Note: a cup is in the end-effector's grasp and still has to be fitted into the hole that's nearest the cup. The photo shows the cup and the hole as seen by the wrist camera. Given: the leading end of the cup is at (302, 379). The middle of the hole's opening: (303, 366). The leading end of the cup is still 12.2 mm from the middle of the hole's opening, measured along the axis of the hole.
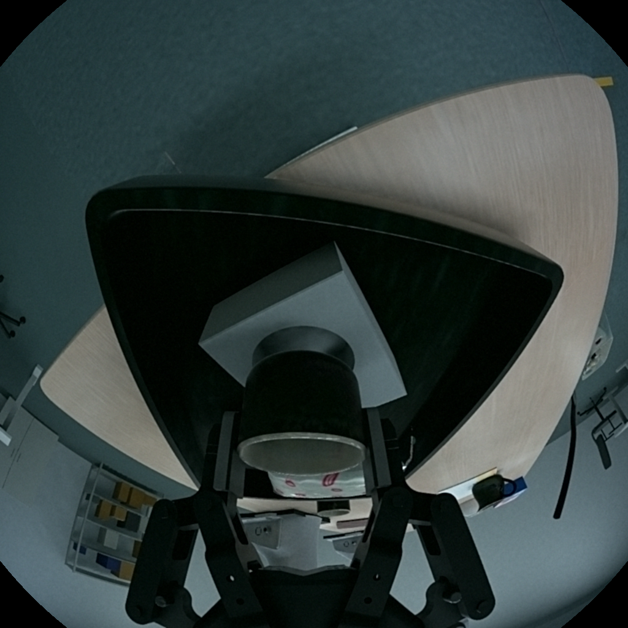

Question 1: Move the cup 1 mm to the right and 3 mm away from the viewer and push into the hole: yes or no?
No. Tilt the cup's tail end 5° toward the viewer, pivoting on its leading end. Then make that move, and guide it straight in.
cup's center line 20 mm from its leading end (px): (301, 413)
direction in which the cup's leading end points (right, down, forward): [-0.01, -0.67, 0.74]
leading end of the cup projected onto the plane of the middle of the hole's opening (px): (302, 362)
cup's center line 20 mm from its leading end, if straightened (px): (302, 411)
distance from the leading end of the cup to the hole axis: 3 mm
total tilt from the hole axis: 6°
